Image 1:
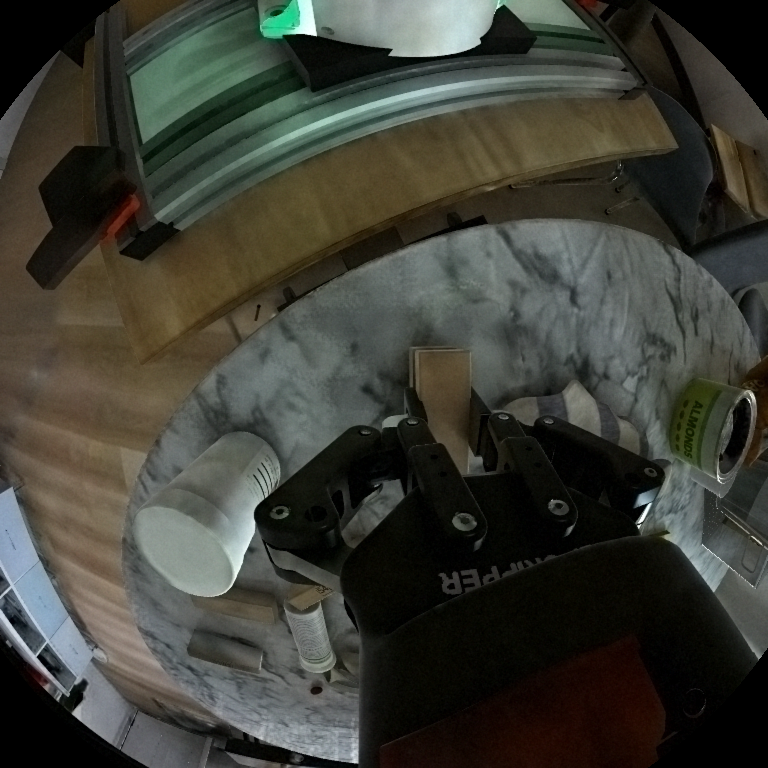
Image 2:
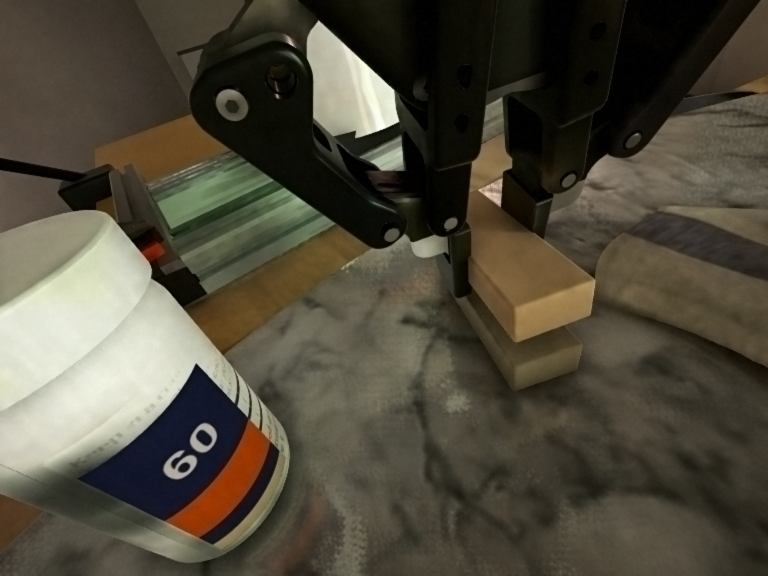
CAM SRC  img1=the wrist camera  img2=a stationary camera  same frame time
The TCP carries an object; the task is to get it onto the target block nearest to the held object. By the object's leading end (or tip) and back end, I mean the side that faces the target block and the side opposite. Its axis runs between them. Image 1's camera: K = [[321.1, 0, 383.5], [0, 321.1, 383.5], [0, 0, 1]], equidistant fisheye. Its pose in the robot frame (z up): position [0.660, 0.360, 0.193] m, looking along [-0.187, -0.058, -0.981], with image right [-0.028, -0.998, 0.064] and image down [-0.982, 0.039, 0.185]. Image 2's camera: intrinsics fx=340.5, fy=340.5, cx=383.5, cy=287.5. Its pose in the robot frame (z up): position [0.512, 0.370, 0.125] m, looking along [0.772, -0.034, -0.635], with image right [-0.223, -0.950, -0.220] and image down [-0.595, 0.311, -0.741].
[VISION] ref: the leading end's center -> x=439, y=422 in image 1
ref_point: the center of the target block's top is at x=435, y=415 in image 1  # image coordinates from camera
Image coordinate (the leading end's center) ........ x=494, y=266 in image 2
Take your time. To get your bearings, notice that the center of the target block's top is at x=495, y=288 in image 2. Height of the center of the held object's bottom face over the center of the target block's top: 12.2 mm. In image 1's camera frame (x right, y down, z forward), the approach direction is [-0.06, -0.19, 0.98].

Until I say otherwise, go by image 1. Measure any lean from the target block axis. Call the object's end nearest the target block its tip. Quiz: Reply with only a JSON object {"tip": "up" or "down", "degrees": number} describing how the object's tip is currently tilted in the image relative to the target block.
{"tip": "down", "degrees": 2}

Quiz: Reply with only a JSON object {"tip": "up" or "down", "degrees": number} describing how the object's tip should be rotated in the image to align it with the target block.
{"tip": "up", "degrees": 2}

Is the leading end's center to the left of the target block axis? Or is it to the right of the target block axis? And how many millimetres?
0 mm

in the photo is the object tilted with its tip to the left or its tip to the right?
right

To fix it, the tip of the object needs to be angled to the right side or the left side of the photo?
It needs to be angled to the left side.
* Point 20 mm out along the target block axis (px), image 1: x=444, y=426
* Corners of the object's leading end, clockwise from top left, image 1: x=414, y=350, x=463, y=349, x=460, y=485, x=416, y=489
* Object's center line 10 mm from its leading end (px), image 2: x=492, y=244
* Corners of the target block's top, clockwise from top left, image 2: x=435, y=251, x=483, y=235, x=585, y=344, x=513, y=369
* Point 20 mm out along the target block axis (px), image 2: x=494, y=249
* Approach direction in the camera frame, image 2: [0.22, 0.74, 0.63]
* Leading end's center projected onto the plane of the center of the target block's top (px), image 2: x=494, y=289
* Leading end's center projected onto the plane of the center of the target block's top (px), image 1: x=434, y=416
